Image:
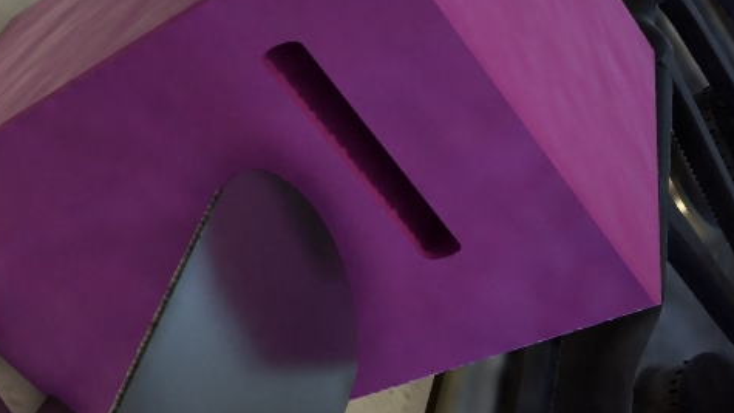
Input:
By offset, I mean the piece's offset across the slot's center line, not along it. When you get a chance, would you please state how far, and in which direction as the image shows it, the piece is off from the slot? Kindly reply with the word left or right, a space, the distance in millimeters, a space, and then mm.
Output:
left 2.9 mm

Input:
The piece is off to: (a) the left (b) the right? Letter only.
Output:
a

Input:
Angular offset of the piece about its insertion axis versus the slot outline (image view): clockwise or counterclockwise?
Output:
clockwise

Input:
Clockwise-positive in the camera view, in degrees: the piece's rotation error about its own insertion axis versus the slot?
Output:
8.6°

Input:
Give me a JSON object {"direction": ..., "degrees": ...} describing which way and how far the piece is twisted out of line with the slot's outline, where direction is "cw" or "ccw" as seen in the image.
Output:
{"direction": "cw", "degrees": 8.6}

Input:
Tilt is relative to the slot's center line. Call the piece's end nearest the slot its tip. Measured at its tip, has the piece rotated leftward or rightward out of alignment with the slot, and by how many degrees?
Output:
Rightward, 2.1°

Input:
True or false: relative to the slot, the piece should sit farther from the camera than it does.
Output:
False

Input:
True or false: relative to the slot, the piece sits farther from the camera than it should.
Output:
True
